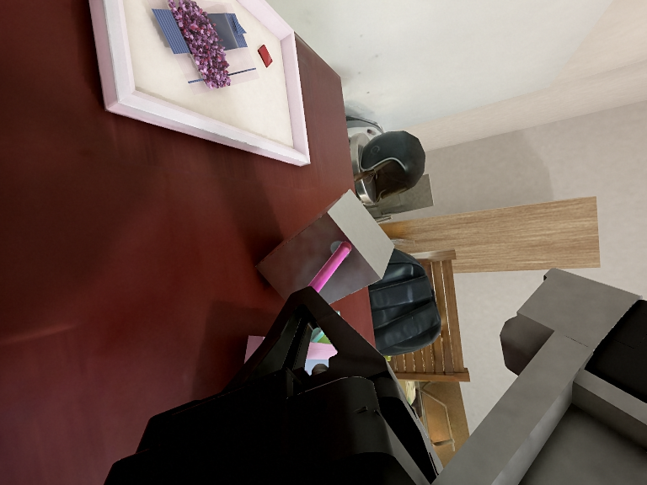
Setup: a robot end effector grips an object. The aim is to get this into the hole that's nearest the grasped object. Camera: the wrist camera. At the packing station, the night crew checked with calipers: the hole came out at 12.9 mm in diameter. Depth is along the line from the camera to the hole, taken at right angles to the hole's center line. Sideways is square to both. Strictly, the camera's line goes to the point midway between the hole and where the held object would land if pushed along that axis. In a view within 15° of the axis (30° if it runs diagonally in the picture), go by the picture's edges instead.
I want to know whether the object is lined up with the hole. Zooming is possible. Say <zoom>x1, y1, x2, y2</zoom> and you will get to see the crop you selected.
<zoom>300, 210, 400, 310</zoom>
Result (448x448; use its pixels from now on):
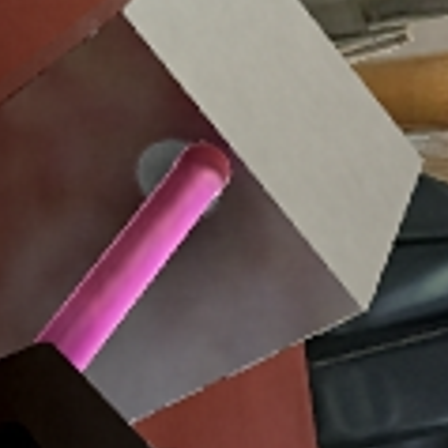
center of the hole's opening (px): [178, 179]
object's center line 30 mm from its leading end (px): [95, 308]
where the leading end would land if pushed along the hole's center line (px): [214, 153]

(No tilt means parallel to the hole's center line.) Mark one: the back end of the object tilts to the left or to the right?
left

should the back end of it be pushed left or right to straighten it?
right

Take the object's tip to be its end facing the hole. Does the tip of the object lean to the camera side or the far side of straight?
It leans to the camera side, by 22°.

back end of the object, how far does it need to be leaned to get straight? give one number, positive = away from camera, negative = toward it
-22°

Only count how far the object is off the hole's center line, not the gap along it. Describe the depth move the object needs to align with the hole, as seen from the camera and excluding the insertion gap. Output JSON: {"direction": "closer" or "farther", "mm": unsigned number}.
{"direction": "farther", "mm": 7}

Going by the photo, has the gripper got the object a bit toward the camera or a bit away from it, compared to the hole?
A bit toward the camera, 7 mm.
